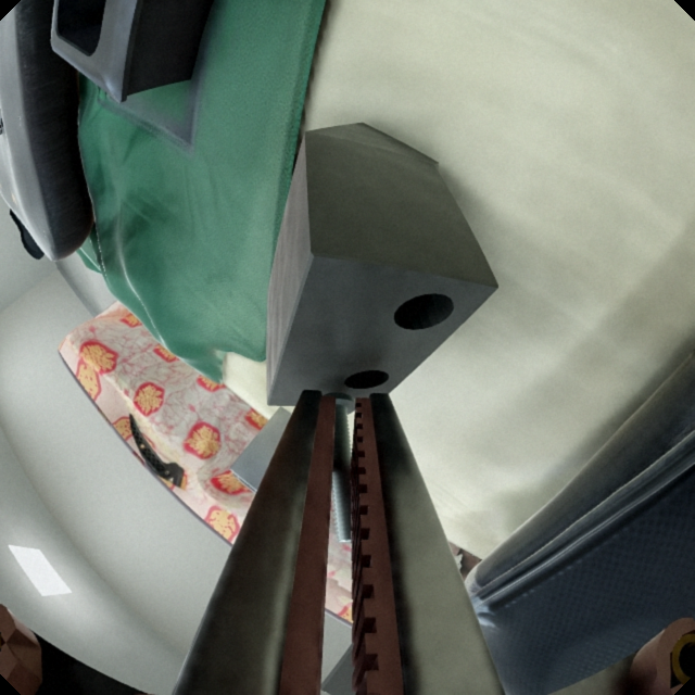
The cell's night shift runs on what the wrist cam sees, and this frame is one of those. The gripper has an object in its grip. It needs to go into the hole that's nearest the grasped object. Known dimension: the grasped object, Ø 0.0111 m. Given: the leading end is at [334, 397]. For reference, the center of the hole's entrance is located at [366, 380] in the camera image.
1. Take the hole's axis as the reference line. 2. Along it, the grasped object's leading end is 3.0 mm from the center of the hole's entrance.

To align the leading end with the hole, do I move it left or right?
right
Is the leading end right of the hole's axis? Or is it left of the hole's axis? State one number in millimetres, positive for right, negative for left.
-9
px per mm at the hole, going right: 3.8
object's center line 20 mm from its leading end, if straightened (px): [342, 471]
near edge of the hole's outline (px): [366, 370]
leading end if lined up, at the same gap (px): [368, 390]
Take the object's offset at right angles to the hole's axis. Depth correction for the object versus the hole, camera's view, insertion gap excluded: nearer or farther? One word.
nearer
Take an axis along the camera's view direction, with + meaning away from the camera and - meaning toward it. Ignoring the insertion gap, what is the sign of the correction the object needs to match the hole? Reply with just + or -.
-
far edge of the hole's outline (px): [366, 388]
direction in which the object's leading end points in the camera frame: [-0.11, -0.80, 0.59]
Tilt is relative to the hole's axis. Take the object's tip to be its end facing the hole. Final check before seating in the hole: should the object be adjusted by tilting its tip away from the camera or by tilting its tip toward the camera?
It should be adjusted by tilting its tip 7° toward the camera.
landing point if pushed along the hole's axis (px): [333, 387]
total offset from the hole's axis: 9 mm
